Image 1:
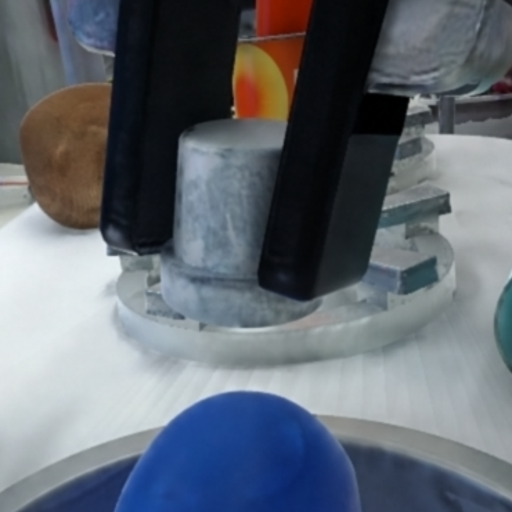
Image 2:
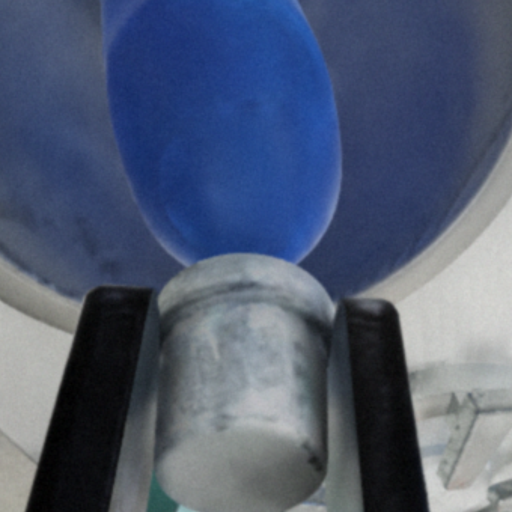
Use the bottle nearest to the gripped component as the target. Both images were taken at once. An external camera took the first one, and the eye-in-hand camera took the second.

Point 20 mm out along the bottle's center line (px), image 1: (216, 302)
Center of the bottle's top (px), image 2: (248, 223)
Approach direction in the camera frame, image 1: [0.14, 0.88, 0.44]
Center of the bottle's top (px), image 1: (230, 412)
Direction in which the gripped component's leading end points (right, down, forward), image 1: [0.02, 0.86, 0.50]
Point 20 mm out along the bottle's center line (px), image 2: (266, 301)
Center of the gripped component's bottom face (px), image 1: (243, 291)
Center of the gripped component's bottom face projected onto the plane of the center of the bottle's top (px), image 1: (255, 406)
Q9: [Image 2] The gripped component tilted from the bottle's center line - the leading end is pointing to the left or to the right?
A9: Right
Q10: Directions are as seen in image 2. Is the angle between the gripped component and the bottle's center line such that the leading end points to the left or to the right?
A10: Right
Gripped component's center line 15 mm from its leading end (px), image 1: (245, 197)
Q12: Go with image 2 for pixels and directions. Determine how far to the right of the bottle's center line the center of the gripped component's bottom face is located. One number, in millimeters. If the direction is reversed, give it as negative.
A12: -3.5
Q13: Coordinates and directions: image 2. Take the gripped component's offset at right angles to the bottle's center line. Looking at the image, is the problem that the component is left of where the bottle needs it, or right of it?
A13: It's left of it.
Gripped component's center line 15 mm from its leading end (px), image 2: (243, 409)
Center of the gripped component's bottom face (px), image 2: (245, 325)
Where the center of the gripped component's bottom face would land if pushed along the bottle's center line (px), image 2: (230, 241)
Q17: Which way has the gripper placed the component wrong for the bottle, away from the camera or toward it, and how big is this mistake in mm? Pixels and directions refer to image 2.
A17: Away from the camera, 2.8 mm.
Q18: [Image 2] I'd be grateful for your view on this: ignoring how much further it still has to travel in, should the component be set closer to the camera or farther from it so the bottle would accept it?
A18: closer
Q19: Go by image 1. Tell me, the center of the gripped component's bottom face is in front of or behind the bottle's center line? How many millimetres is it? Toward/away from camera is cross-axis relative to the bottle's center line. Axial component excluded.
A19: 1.1 mm behind
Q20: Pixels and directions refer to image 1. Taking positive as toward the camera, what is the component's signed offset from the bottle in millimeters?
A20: -1.1 mm
